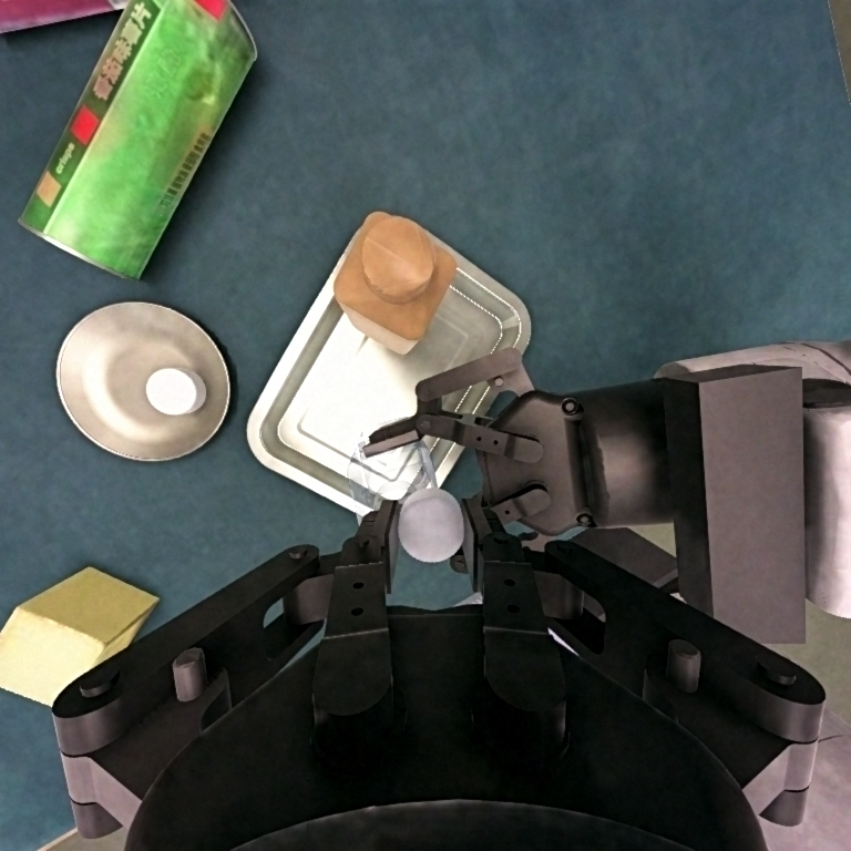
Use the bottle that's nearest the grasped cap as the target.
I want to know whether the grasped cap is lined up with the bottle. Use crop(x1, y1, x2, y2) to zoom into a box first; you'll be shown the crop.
crop(320, 400, 550, 630)
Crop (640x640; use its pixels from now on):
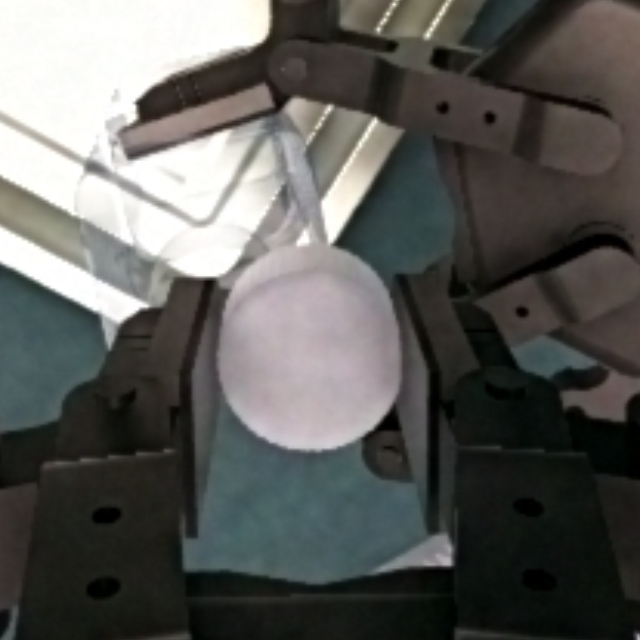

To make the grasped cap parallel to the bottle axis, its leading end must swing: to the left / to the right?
Left

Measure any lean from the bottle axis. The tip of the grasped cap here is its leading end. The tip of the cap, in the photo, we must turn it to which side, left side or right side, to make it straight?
left

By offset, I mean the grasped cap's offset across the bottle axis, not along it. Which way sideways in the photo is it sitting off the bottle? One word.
right

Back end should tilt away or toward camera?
away

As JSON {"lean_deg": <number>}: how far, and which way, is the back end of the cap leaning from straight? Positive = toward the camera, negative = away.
{"lean_deg": 4}

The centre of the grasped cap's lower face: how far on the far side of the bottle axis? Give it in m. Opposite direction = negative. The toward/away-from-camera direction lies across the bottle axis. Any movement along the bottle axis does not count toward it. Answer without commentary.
0.004

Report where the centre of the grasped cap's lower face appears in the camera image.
[309, 327]

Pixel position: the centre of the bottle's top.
[214, 277]

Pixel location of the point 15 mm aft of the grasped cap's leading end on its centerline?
[311, 362]

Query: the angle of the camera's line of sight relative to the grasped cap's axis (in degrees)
20 degrees

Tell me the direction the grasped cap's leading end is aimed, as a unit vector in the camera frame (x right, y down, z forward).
[0.00, -0.09, 1.00]

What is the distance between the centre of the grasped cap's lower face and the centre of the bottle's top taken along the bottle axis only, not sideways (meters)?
0.023 m

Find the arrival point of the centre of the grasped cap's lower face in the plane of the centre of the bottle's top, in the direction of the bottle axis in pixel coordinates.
[293, 278]
